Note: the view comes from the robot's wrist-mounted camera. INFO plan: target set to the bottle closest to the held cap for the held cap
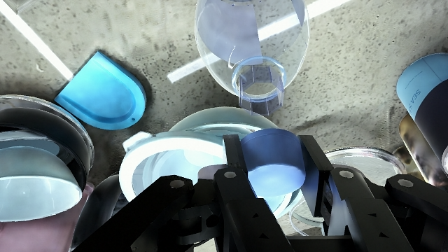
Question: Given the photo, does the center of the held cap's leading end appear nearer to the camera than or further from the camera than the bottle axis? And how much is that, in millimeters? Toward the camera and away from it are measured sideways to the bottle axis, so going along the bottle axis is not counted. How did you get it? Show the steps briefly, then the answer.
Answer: Leading end at (268, 147), bottle at (261, 98)
Gap along the axis ≈ 30.1 mm
Pushed straight on, it lands at (262, 108)
Its miss has a component of 9.9 px further from the camera
Scale that way ≈ 1.49 px/mm
Offset = 9.9 / 1.49 = 6.6 mm
So: 6.6 mm further
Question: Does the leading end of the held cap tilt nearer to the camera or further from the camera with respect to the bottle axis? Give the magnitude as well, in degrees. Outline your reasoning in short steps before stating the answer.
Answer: If it were straight, the held cap would be seen about 45° from end-on
It's seen about 55° from end-on
Its back end leans 55 - 45 = 10° further from the camera, so its leading end points nearer to the camera
So: 10° nearer
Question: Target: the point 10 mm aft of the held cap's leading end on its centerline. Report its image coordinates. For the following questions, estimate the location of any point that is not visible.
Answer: (270, 165)
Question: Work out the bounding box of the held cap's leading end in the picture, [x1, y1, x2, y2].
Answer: [236, 128, 300, 165]
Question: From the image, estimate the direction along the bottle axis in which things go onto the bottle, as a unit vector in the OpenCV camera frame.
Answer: [-0.01, -0.66, 0.76]
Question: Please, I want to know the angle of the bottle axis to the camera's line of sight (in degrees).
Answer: 37
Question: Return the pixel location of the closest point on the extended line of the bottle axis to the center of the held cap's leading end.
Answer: (267, 137)
